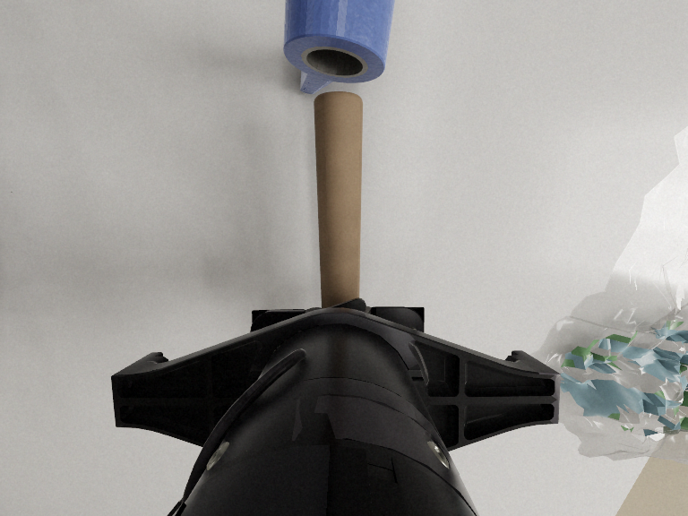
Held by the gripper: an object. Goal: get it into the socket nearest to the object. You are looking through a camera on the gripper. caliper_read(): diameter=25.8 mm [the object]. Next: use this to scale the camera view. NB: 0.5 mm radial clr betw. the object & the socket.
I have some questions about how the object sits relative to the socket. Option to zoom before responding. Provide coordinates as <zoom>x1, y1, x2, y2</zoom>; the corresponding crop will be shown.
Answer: <zoom>190, 20, 470, 300</zoom>
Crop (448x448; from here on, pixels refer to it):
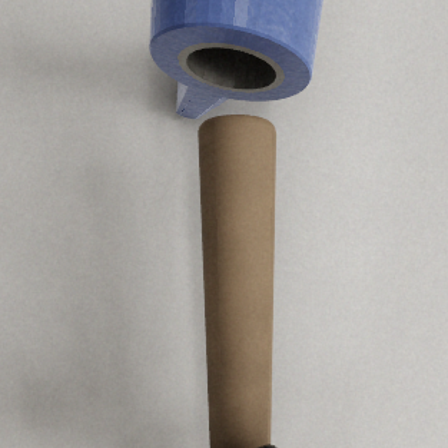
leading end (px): [237, 124]
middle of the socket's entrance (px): [231, 70]
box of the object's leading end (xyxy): [198, 111, 275, 134]
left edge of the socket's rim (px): [186, 62]
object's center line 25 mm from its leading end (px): [238, 207]
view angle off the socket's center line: 70.4°
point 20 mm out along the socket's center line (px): [224, 146]
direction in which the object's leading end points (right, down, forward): [0.00, -0.95, -0.32]
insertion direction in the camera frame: [0.12, -0.94, -0.31]
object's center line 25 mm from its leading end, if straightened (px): [228, 206]
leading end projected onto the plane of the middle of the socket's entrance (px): [241, 82]
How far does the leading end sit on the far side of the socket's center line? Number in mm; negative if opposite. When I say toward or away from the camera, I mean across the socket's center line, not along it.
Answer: 7.7
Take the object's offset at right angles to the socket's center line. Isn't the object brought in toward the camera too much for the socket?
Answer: No
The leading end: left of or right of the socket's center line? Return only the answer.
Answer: right
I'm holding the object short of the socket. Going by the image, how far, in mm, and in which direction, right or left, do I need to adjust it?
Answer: 3.3 mm, left
